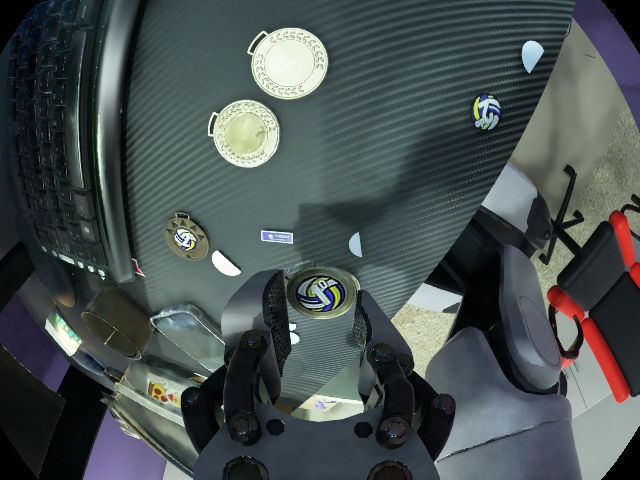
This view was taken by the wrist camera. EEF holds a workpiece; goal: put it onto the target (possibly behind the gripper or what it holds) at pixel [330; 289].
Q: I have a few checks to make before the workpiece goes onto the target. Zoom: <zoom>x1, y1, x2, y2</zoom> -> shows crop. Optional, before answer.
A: <zoom>200, 150, 420, 370</zoom>
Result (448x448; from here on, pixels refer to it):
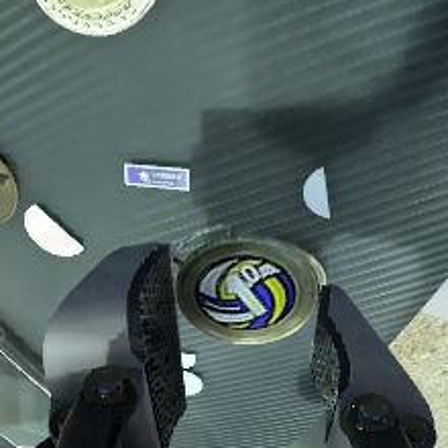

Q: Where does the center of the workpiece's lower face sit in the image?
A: (242, 287)

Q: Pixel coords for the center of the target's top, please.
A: (266, 283)

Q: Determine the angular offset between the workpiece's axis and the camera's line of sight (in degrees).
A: 41.6°

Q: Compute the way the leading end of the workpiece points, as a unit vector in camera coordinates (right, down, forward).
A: [0.03, -0.50, 0.86]

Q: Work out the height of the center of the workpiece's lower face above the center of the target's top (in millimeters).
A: 30.4 mm

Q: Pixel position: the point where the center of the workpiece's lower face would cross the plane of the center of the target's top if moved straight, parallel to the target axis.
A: (247, 217)

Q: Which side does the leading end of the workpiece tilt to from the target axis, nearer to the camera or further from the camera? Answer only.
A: Further

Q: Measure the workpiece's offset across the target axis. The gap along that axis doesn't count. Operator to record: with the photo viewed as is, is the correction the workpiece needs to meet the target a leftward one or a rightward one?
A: Rightward

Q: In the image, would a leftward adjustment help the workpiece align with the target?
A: No

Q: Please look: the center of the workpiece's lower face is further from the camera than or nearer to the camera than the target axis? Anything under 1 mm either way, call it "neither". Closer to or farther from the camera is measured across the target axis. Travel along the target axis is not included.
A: Nearer

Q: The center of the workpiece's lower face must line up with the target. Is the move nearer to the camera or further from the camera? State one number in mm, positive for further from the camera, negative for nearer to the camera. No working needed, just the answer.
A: +29.5
